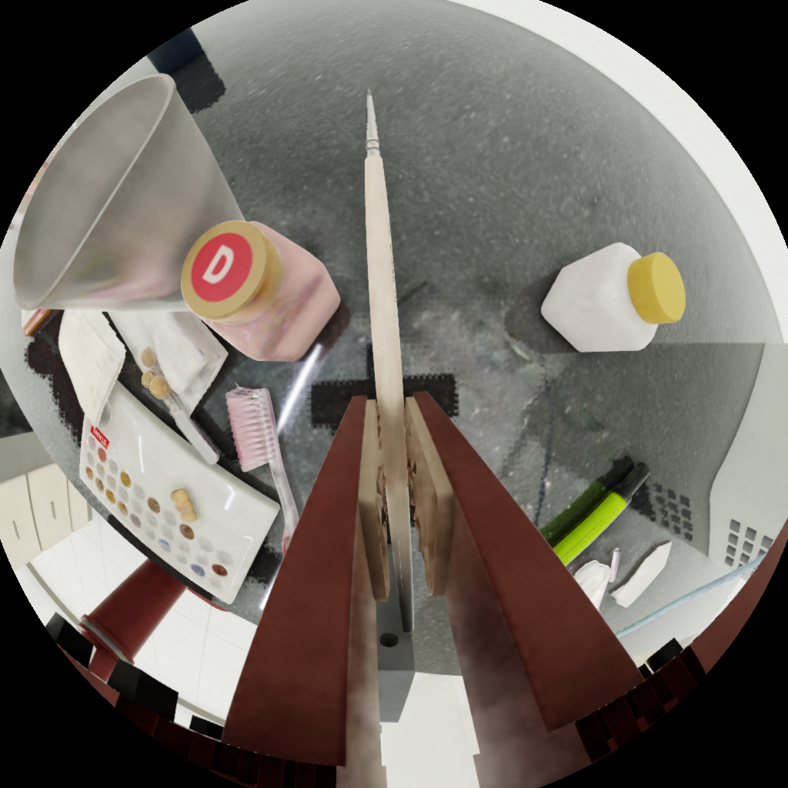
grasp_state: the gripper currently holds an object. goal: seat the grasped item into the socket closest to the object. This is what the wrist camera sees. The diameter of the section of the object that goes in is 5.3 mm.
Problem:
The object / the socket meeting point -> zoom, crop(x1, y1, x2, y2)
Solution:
crop(360, 560, 460, 660)
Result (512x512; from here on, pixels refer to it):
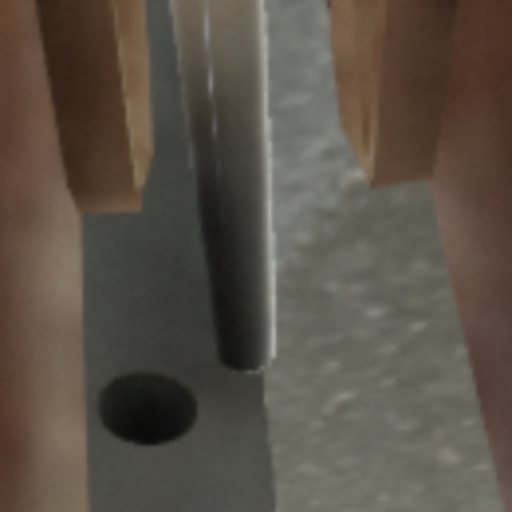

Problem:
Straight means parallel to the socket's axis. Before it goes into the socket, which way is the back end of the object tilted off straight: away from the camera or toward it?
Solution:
The back end is tilted 1.8° toward the camera.

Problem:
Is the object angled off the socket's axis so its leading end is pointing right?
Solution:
yes

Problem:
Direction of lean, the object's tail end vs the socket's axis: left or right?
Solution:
left

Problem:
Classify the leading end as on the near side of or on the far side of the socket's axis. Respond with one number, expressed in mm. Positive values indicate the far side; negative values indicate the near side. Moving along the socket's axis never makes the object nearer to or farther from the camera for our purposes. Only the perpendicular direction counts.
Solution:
3.9

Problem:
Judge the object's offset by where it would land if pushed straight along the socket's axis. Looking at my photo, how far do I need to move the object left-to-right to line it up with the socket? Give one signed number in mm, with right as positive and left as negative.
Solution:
-6.2 mm

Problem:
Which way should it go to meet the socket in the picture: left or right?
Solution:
Left

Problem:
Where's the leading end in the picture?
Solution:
(246, 362)

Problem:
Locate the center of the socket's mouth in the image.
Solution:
(146, 408)

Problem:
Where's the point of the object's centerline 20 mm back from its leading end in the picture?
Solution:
(232, 181)

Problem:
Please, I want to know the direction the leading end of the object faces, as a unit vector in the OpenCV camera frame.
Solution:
[0.07, 0.99, 0.10]

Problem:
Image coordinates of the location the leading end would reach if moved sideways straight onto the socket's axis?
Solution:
(149, 390)

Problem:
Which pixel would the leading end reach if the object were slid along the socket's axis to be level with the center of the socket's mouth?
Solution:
(242, 380)

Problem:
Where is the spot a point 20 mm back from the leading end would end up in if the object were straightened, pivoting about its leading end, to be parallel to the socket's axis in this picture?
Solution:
(284, 178)
